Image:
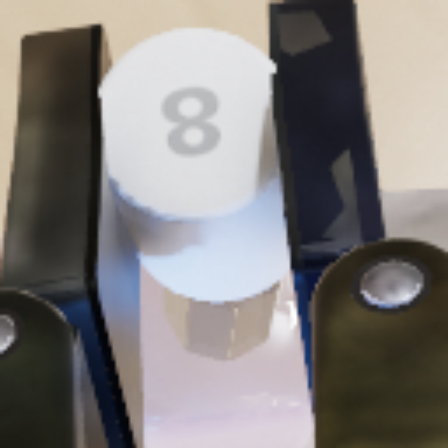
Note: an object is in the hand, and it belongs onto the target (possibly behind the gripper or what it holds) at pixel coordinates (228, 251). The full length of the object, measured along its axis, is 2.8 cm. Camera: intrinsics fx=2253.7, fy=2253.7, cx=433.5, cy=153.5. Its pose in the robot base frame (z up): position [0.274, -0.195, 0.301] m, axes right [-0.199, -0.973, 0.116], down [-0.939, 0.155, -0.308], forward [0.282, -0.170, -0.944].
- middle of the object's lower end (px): x=220, y=211
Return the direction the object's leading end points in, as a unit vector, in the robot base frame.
[-0.01, -0.11, -0.99]
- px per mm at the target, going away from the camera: 8.9
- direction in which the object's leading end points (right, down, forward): [0.00, 0.29, 0.96]
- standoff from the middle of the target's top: 29.6 mm
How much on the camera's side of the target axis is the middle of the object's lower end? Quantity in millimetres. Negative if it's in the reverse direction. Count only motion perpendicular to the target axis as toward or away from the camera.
+4.4
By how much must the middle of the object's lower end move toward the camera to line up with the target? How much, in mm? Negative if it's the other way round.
-4.4
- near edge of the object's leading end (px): x=211, y=302
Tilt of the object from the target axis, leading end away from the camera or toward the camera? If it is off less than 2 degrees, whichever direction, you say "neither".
neither
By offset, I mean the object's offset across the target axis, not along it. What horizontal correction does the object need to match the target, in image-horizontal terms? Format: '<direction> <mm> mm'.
right 1.2 mm
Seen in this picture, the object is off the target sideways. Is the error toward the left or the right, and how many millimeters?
Toward the left, 1.2 mm
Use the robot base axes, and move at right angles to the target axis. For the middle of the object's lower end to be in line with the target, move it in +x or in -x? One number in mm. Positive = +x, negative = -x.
+3.9
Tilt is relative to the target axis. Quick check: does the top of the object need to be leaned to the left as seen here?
No.
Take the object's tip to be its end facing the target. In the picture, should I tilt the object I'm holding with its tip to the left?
Yes
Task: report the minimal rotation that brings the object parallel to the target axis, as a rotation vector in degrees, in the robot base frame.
[7, 0, 0]
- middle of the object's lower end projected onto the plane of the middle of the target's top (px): x=213, y=289
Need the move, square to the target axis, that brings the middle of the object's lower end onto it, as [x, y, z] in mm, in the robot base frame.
[3.9, -2.4, 0.0]
